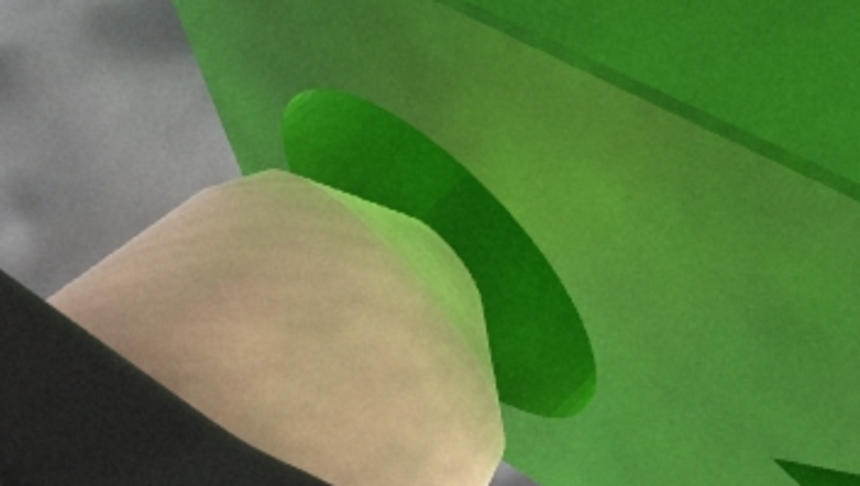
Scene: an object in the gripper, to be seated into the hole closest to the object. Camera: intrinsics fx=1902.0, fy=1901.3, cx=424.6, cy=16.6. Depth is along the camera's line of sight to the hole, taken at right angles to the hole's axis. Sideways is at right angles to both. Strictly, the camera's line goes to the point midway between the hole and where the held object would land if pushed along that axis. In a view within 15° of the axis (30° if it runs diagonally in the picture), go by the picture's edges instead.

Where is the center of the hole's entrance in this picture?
(432, 257)
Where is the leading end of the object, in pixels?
(438, 265)
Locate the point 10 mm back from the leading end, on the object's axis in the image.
(338, 349)
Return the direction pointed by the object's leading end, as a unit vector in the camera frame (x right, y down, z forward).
[0.73, -0.56, 0.40]
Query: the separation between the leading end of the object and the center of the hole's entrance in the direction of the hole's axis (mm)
2
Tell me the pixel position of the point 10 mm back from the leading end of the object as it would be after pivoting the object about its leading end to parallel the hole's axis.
(345, 354)
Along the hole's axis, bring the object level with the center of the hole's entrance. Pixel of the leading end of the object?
(452, 251)
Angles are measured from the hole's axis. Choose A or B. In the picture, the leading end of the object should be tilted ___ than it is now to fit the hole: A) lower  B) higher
B
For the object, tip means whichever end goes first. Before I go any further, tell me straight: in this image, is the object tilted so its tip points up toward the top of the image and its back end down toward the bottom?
No
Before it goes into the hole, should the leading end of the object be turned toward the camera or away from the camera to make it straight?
away
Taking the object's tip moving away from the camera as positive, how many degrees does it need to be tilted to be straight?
2.6°
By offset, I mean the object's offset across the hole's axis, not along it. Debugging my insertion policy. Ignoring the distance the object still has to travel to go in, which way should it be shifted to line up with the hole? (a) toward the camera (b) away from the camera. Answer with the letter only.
b
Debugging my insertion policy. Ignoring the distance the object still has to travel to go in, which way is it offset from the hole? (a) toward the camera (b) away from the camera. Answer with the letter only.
a
